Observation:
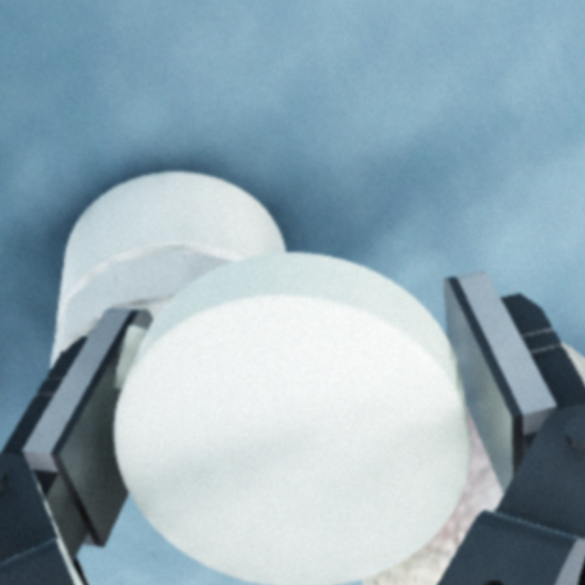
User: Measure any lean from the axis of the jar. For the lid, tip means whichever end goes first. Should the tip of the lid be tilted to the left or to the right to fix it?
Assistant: The tip should be tilted to the left.
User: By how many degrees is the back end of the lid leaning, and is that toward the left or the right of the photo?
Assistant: 10.4°, toward the left.
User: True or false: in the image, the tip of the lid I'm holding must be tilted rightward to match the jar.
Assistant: False
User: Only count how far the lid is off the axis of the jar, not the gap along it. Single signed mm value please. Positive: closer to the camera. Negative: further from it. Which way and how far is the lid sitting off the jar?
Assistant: 21.3
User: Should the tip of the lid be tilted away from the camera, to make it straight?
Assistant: No
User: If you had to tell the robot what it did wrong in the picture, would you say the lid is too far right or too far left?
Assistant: I'd say it's too far right.
